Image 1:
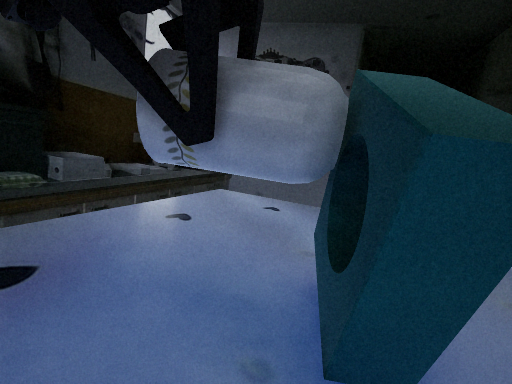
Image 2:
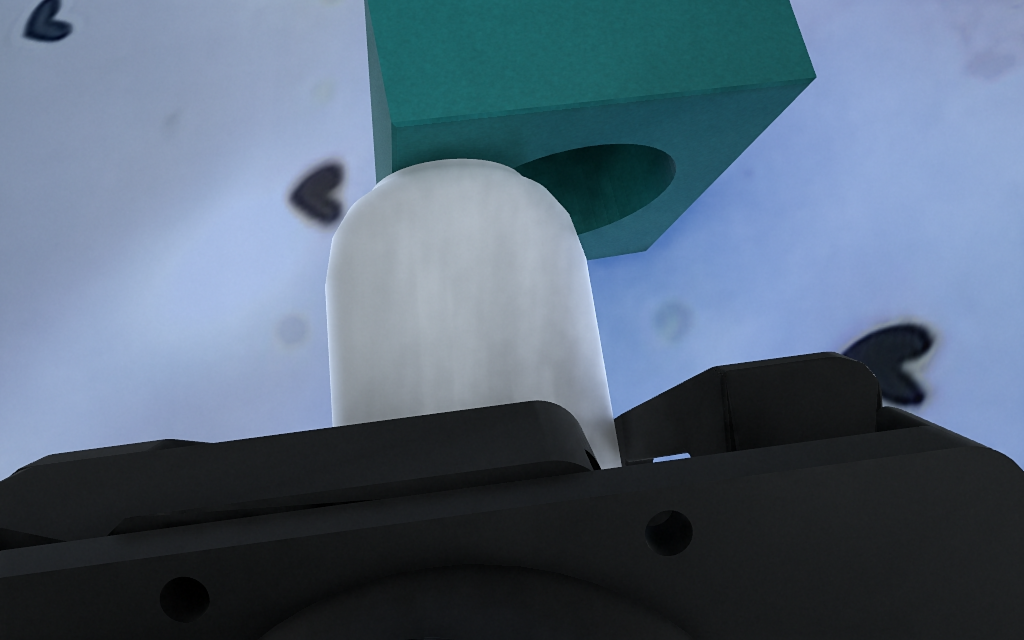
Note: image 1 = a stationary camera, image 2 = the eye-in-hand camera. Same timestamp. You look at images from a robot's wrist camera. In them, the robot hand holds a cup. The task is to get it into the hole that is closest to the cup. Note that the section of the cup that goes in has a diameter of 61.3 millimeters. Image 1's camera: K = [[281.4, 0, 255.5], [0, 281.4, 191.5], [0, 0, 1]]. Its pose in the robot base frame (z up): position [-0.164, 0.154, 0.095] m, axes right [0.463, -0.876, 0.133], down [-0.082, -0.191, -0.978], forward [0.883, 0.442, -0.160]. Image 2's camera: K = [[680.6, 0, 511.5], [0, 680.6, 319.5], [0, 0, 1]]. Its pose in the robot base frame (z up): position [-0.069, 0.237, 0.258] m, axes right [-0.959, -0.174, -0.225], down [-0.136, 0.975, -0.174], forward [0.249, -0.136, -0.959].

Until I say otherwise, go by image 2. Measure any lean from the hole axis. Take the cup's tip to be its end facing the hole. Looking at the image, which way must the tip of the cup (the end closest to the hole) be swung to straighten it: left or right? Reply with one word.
left
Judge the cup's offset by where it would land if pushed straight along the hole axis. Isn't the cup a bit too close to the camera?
Yes
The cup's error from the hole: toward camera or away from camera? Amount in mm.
Toward camera, 28.4 mm.
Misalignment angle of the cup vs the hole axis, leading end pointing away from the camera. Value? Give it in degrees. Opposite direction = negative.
1
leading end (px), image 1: (339, 134)
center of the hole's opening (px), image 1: (343, 202)
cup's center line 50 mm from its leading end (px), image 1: (248, 120)
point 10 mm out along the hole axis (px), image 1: (321, 199)
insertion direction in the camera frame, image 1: [0.99, 0.14, -0.06]
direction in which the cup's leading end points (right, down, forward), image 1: [0.97, 0.18, -0.14]
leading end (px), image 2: (448, 195)
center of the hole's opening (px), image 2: (564, 201)
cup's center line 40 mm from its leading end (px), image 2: (466, 355)
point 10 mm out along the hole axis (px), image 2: (573, 234)
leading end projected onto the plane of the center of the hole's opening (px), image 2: (446, 185)
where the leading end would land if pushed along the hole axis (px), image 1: (344, 134)
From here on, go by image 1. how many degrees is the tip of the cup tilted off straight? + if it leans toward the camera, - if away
+5°
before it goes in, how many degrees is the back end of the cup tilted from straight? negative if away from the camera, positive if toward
-5°
